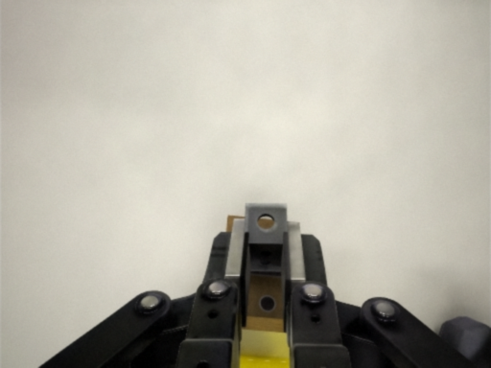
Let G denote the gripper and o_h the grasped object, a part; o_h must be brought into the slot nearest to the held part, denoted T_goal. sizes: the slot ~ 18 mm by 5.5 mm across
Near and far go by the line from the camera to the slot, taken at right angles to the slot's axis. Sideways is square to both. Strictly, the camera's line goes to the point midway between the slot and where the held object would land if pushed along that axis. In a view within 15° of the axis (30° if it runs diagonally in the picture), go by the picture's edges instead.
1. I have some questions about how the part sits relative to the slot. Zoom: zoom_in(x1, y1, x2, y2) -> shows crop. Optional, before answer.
zoom_in(230, 220, 330, 320)
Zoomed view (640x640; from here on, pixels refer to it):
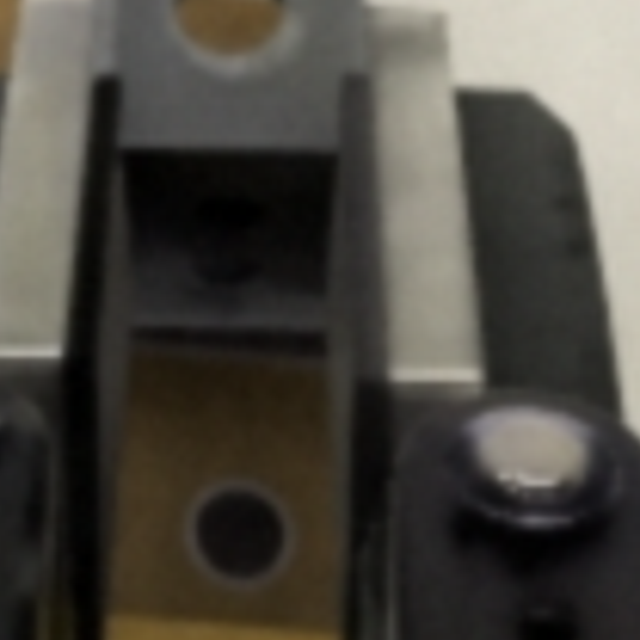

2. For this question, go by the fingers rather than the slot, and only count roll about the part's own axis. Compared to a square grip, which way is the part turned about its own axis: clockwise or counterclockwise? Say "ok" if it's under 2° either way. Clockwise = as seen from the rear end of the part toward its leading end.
ok

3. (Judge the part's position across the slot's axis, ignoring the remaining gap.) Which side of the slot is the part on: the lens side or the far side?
the lens side

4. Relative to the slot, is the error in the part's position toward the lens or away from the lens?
Toward the lens

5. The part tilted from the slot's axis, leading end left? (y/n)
no

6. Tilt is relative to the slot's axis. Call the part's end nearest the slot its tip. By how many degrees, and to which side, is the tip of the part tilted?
8° to the right
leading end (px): (227, 305)
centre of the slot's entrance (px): (246, 310)
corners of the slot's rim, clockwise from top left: (111, 257), (382, 284), (382, 364), (106, 338)
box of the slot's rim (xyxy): [106, 257, 382, 364]
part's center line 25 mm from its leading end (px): (228, 136)
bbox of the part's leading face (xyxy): [105, 280, 350, 331]
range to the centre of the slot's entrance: 17.2 cm
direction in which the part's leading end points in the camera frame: [0.04, 0.55, 0.83]
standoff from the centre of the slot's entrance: 2.5 mm
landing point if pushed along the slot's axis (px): (221, 319)
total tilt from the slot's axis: 9°
